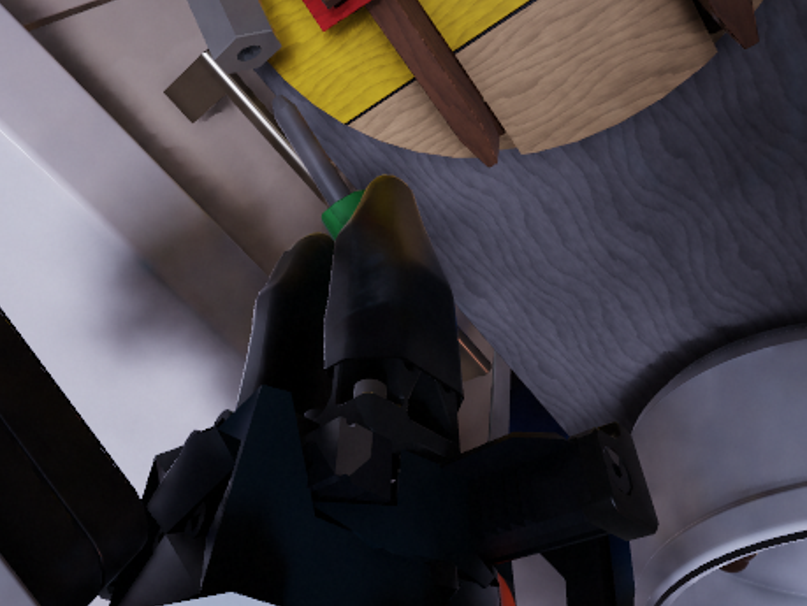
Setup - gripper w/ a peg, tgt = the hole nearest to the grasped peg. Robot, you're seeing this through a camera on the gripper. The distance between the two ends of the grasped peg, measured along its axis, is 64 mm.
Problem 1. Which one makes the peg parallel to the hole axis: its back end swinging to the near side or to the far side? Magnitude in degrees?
far side, 2°

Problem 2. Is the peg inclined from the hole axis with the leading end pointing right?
no

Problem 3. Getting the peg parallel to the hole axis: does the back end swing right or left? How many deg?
left, 7°

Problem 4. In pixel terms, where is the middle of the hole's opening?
(249, 53)

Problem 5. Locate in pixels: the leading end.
(277, 98)

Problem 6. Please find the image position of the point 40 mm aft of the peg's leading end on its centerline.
(345, 208)

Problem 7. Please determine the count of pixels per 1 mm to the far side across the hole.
1.6

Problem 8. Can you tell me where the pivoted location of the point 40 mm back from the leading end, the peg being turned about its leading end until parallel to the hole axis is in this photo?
(331, 216)

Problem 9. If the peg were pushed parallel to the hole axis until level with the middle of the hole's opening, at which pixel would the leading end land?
(254, 51)

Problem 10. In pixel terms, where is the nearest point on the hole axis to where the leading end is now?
(271, 101)

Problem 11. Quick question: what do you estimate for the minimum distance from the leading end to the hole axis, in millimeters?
2 mm
